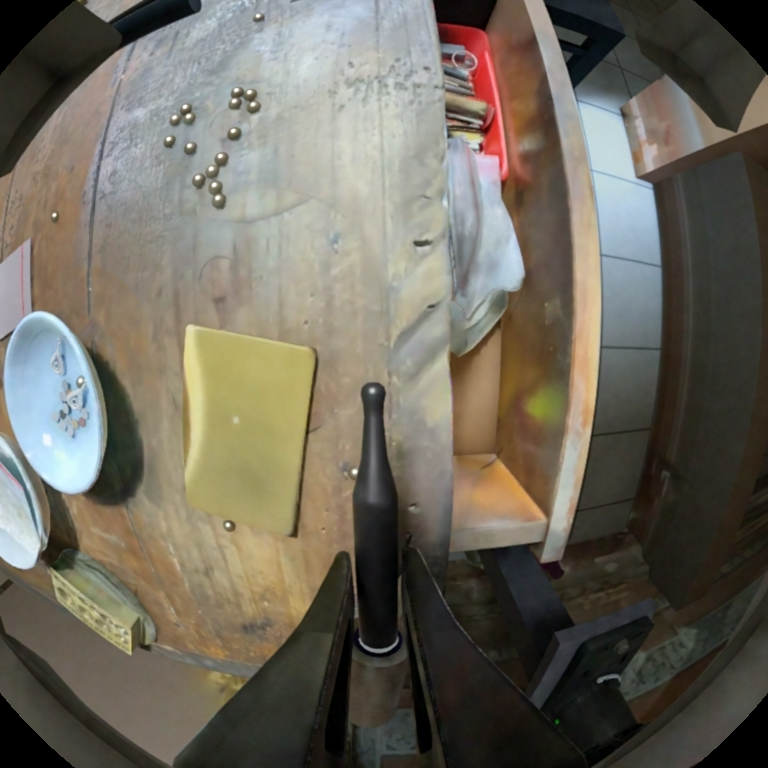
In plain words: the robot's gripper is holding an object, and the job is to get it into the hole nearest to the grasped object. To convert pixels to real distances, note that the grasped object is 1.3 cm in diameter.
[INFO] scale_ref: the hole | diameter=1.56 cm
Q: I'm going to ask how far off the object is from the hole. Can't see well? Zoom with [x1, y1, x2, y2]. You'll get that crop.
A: [270, 530, 460, 720]
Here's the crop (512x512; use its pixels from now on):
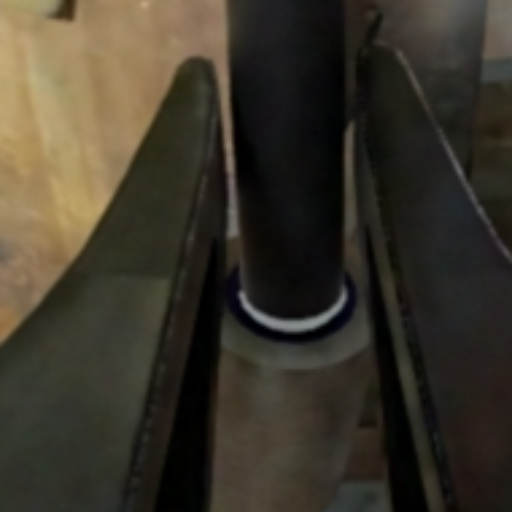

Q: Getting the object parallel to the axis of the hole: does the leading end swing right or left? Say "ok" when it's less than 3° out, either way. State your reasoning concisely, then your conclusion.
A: Leading end at (293, 304)
30 mm back along its center line: (288, 129)
If it were straight, that would be at (314, 153)
The difference has a component of 29.0 px left
At about 9.11 px/mm, that's 29.0 / 9.11 = 3.2 mm
Its back end leans asin(3.2 / 30) = 6° that way, so its leading end points right
So: left

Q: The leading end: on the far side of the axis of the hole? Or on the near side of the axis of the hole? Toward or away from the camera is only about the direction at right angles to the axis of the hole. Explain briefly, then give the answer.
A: Leading end at (293, 304), hole at (291, 293)
Gap along the axis ≈ 1.6 mm
Pushed straight in, it lands at (292, 310)
Its miss has a component of 17.4 px to the near side
Scale that way ≈ 5.74 px/mm
Offset = 17.4 / 5.74 = 3.0 mm
So: near side

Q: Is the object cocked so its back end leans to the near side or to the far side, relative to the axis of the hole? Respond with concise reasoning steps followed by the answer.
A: If it were straight, the object would be seen about 35° from end-on
It's seen about 43° from end-on
Its back end leans 43 - 35 = 8° to the far side, so its leading end points to the near side
So: far side
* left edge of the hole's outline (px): (231, 285)
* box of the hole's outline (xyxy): [231, 250, 351, 339]
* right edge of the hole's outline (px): (351, 299)
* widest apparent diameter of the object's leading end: 95 px
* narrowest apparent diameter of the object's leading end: 63 px
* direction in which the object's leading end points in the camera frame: [0.01, 1.00, 0.06]
